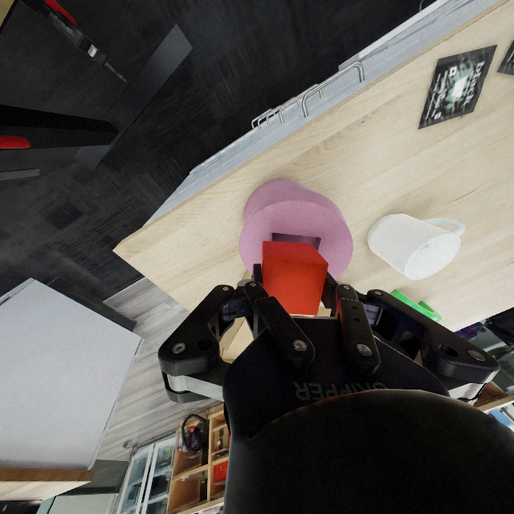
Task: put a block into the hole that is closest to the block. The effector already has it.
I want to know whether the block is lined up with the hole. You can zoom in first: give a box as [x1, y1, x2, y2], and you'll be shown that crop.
[220, 210, 330, 320]
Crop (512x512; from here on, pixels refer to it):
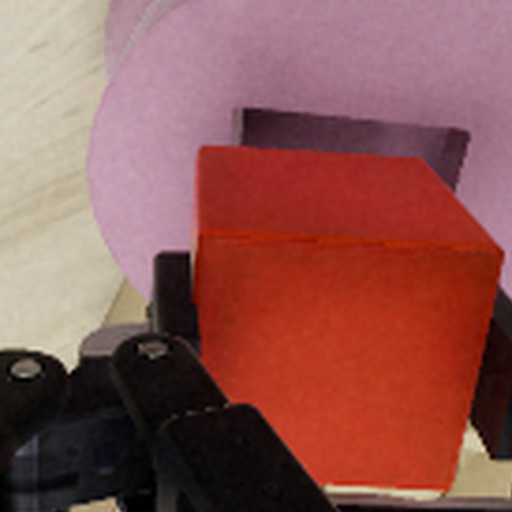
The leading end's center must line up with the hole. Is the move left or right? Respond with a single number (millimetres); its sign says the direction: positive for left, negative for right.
-7.5
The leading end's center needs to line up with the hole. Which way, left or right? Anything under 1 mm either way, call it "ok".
right
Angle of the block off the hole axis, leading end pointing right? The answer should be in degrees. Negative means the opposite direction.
-10
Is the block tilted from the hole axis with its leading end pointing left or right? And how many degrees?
10° left
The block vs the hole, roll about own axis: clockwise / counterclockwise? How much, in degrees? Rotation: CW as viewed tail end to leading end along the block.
1° clockwise
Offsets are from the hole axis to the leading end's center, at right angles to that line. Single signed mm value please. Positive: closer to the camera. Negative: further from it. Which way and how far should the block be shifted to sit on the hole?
2.4
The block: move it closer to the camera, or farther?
Closer
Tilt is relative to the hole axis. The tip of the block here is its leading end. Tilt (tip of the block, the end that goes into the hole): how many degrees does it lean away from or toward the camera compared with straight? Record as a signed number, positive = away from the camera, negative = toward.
17°
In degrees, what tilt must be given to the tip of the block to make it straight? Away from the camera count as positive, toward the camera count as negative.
-17°
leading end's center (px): [297, 252]
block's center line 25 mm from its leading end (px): [311, 302]
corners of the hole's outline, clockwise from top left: [231, 105], [472, 130], [425, 302], [221, 274]
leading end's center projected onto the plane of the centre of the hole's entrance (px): [302, 214]
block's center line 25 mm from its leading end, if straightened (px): [288, 329]
